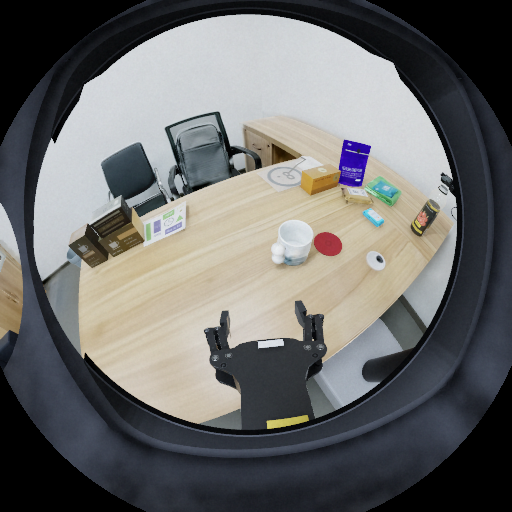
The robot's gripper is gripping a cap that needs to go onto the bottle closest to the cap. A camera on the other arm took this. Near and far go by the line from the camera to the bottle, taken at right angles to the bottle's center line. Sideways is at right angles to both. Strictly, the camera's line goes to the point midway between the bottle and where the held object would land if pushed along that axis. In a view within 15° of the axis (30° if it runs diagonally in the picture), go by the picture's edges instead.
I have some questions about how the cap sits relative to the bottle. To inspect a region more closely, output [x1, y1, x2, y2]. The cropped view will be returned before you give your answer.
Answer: [410, 130, 510, 230]
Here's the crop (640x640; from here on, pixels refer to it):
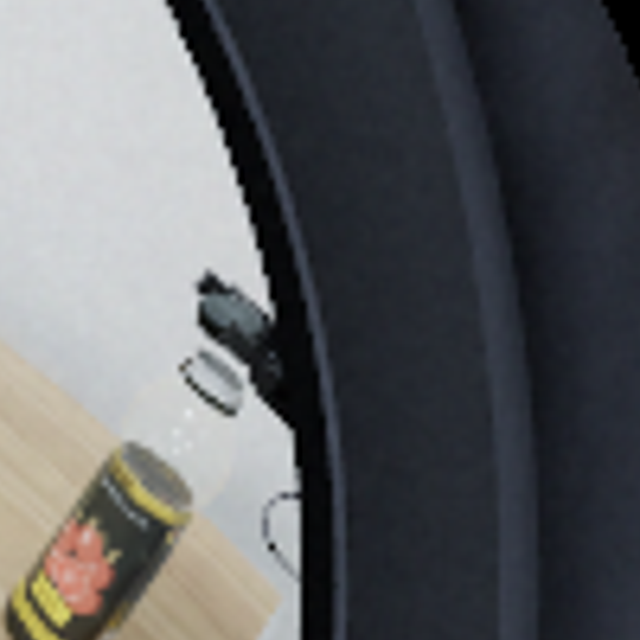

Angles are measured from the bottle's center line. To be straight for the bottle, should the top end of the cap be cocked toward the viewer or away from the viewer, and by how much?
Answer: Away from the viewer, 13°

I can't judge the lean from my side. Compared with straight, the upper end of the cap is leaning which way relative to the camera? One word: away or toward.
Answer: toward

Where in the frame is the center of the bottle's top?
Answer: (221, 369)

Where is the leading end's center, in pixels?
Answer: (228, 331)

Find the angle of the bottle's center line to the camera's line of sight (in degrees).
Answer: 73°

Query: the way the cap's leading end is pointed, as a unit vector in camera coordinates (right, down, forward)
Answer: [0.36, 0.58, 0.73]

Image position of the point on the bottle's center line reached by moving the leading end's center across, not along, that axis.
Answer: (236, 342)

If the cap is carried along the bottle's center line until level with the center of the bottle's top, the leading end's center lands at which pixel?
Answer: (213, 358)
